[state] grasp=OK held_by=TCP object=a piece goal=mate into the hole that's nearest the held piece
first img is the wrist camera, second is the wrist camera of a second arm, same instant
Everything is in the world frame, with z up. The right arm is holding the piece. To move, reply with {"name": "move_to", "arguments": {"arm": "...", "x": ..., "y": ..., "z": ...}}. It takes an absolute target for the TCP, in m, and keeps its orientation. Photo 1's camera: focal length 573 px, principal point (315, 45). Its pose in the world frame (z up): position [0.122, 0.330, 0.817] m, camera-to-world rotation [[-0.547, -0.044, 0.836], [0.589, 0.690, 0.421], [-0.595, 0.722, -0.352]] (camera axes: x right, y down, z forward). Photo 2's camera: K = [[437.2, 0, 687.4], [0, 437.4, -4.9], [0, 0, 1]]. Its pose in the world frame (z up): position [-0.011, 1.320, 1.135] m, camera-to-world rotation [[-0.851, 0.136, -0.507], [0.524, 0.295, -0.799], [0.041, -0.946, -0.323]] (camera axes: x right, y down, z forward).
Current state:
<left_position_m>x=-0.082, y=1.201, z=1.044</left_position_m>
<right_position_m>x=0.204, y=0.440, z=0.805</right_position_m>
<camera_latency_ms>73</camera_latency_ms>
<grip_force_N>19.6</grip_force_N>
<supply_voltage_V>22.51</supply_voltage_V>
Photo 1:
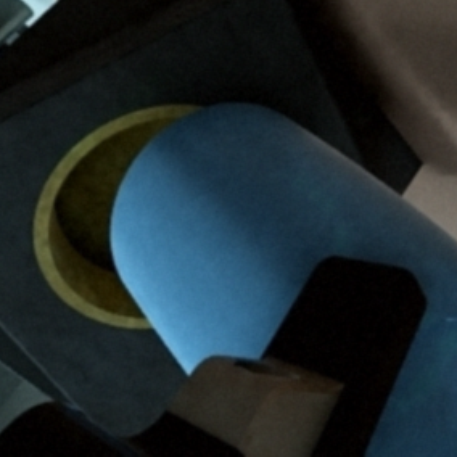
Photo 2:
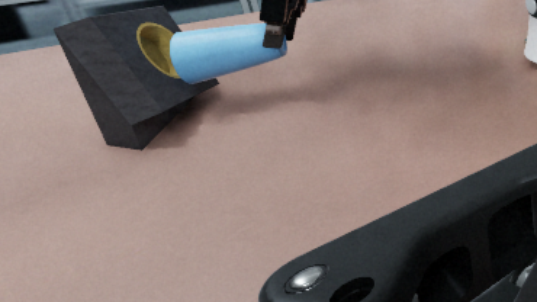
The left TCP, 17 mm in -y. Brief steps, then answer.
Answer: Now at x=-0.082, y=1.201, z=1.044
Move by x=0.000, y=-0.017, z=0.000
x: -0.082 + 0.000 = -0.082
y: 1.201 - 0.017 = 1.184
z: 1.044 + 0.000 = 1.044
=> {"name": "move_to", "arguments": {"arm": "left", "x": -0.082, "y": 1.184, "z": 1.044}}
